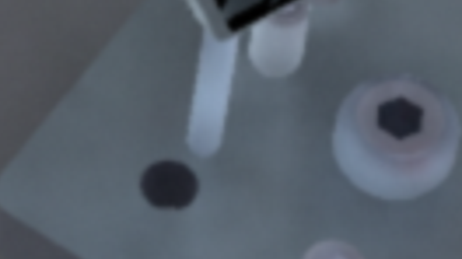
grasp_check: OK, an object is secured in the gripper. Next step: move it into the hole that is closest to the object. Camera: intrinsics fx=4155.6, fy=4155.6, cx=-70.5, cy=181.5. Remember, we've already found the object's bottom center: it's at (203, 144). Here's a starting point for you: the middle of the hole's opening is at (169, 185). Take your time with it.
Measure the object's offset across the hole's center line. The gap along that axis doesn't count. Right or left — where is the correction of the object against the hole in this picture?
Left
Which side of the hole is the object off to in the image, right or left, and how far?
Right, 2.9 mm
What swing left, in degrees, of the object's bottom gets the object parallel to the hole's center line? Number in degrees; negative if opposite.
-1
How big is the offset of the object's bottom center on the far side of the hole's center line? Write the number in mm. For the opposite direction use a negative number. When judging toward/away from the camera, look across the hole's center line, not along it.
3.9
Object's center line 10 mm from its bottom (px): (211, 91)
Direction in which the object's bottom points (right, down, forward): [-0.03, 0.52, 0.85]
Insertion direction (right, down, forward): [-0.01, 0.53, 0.85]
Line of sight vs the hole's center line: 32°
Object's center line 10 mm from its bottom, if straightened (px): (210, 90)
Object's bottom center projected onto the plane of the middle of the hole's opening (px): (201, 156)
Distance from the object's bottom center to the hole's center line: 4.9 mm
